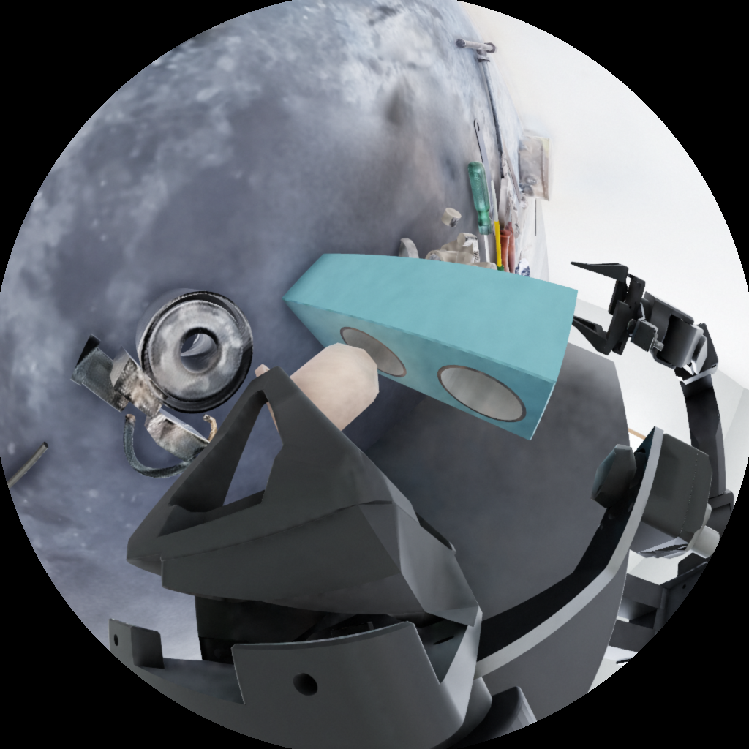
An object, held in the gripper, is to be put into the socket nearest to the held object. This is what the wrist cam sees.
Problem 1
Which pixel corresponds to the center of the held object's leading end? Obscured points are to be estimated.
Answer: [369, 357]
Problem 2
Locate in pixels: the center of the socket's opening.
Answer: [372, 353]
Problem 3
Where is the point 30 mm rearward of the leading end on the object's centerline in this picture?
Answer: [316, 402]
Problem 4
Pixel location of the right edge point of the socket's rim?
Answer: [401, 374]
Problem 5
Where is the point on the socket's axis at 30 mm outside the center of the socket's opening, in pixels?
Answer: [334, 407]
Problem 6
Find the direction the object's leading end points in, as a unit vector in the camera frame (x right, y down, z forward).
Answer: [0.76, -0.65, 0.05]
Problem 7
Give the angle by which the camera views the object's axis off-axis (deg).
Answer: 85 degrees
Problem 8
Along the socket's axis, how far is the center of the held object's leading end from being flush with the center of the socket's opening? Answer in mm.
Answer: 4.2 mm
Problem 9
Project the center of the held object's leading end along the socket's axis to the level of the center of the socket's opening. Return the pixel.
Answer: [375, 349]
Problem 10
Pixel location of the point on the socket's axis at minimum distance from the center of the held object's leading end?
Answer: [367, 360]
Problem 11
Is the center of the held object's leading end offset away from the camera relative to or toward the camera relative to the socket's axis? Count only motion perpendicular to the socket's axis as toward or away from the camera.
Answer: Toward
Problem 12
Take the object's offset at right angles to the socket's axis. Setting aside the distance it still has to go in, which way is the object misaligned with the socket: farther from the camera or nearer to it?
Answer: Nearer
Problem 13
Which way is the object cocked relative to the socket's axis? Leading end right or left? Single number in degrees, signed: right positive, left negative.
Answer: 14
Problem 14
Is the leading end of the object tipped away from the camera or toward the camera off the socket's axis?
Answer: Toward
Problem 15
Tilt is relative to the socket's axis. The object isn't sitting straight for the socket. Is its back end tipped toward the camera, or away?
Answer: Away
